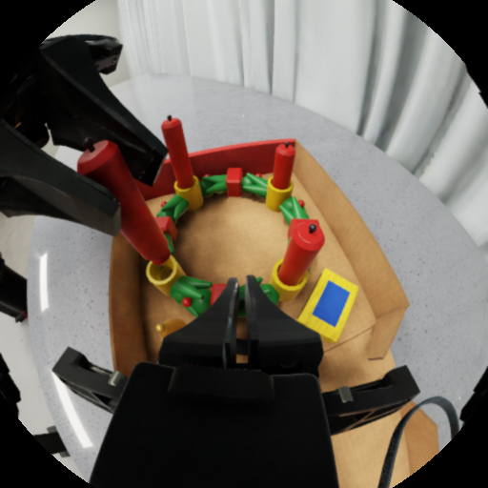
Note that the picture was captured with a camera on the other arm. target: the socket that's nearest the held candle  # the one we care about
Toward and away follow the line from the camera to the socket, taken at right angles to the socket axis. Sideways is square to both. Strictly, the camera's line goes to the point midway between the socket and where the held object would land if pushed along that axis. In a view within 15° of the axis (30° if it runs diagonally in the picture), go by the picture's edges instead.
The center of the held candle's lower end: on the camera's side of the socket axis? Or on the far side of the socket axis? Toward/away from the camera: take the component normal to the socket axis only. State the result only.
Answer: camera's side

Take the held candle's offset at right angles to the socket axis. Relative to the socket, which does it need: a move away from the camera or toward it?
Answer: away

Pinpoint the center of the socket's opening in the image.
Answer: [161, 268]

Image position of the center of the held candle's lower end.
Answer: [161, 256]

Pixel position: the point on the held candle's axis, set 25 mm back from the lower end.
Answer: [142, 231]

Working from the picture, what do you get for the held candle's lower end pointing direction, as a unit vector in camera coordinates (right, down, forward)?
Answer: [0.01, 0.51, 0.86]

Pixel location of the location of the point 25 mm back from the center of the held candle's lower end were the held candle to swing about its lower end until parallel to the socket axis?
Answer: [142, 230]

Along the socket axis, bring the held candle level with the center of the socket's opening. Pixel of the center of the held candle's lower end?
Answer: [174, 274]

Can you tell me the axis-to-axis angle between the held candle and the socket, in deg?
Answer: 1
